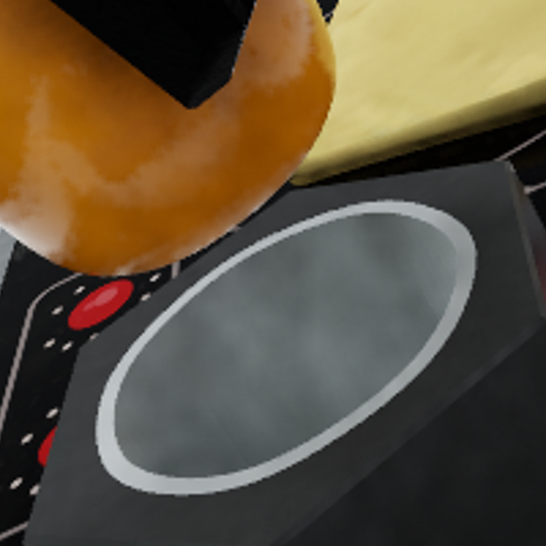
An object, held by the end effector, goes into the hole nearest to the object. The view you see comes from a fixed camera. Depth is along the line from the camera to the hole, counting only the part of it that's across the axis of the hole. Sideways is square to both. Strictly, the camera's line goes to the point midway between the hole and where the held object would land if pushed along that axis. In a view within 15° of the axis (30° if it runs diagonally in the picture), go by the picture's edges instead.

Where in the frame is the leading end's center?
(208, 177)
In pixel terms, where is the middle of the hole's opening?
(281, 333)
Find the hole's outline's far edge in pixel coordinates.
(238, 262)
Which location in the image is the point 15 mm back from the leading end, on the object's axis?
(121, 60)
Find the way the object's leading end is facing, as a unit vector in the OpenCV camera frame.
[0.50, 0.76, 0.41]
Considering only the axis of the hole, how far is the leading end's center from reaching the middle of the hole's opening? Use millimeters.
17.9 mm
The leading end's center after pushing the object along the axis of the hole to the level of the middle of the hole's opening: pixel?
(292, 314)
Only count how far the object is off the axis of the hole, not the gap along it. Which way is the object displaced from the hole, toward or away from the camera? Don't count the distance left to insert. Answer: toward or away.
away
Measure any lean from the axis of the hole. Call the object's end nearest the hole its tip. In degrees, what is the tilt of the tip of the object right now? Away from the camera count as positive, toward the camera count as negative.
+2°
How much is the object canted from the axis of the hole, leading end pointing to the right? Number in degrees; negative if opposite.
5
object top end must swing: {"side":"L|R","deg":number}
{"side":"R","deg":5}
